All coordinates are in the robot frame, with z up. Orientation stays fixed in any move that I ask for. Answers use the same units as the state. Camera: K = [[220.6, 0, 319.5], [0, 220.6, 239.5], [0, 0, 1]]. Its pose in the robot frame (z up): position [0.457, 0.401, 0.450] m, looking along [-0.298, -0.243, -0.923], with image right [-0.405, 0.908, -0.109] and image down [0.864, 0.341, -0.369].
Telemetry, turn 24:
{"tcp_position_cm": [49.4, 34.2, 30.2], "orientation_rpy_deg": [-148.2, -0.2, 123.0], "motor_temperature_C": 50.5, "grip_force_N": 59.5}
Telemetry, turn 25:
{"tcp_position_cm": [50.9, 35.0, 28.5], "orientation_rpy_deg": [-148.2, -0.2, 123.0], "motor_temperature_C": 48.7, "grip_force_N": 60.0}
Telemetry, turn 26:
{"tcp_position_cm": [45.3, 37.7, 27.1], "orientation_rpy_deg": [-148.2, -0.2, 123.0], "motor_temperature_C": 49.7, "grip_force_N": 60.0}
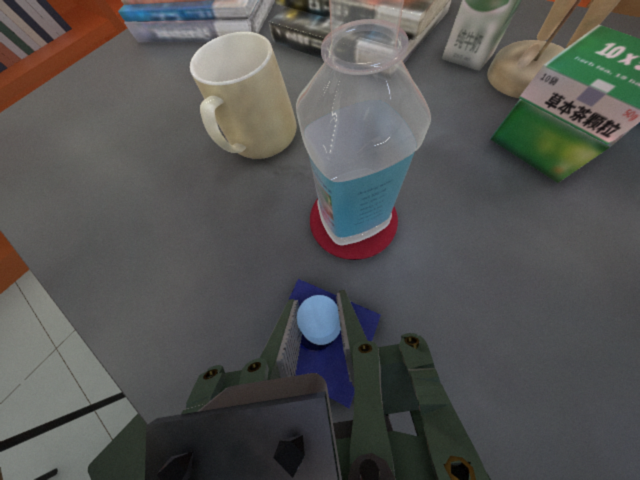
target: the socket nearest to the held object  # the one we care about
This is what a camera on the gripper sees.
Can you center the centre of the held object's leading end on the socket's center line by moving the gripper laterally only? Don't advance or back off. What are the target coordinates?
[45.8, 37.2, 27.1]
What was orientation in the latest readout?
[-148.2, -0.2, 123.0]
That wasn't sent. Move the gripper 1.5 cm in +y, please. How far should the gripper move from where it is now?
[0.0, 1.5, 0.0]
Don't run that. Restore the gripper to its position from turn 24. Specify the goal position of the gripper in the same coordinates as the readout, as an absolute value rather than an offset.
[49.4, 34.2, 30.2]
